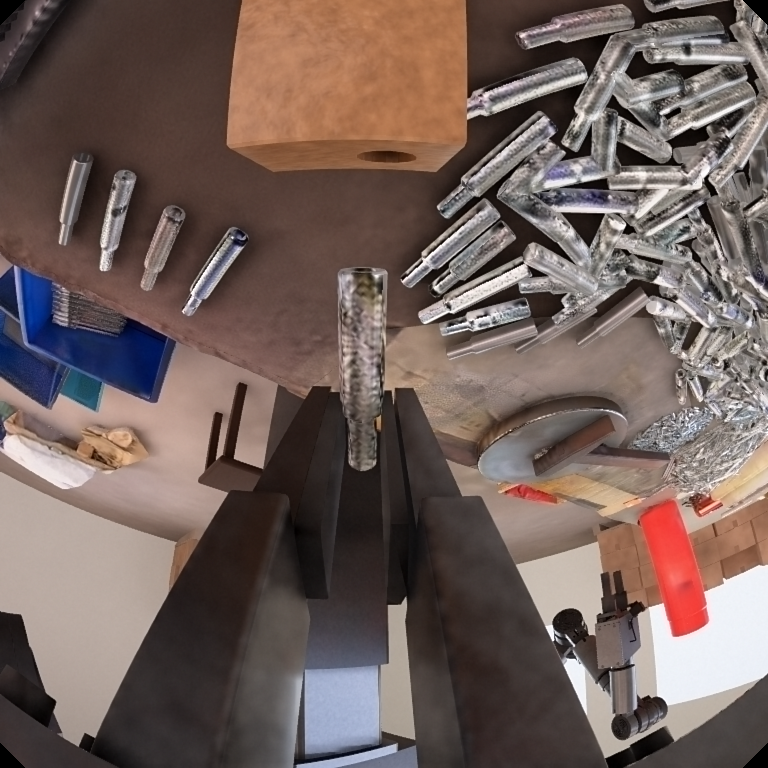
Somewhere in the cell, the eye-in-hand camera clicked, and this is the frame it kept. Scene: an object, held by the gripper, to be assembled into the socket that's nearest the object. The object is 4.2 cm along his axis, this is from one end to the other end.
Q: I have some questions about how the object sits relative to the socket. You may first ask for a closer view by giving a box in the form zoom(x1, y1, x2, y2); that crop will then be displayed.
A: zoom(100, 80, 530, 510)
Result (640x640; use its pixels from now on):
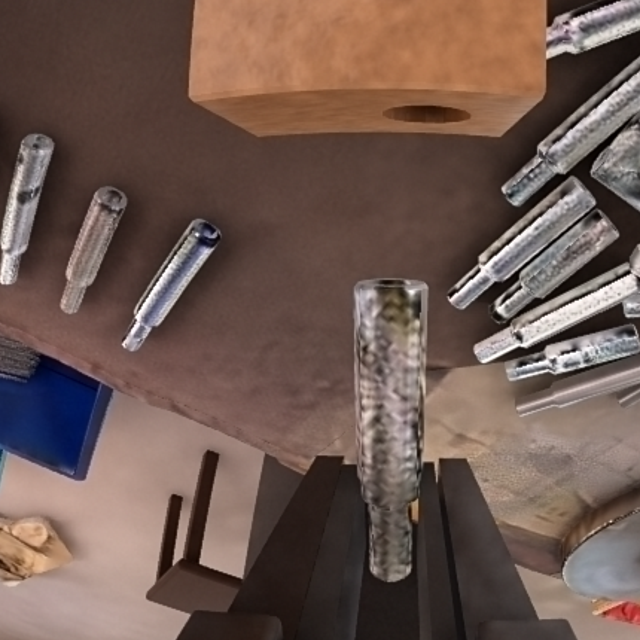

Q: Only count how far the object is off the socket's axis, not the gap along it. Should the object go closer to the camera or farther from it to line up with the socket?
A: Closer

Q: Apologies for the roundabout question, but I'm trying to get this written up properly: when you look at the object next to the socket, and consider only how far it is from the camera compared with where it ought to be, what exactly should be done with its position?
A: Move it closer to the camera

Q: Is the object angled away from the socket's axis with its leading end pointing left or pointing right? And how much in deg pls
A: 0 degrees

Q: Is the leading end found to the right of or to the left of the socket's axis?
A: Left

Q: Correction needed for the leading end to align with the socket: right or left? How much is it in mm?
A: 3.5 mm right
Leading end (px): x=391, y=282
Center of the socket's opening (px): x=426, y=114
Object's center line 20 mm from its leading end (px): x=390, y=435
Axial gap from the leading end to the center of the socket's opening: 19.6 mm
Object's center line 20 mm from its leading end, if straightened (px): x=389, y=436
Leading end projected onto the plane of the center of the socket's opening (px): x=394, y=121
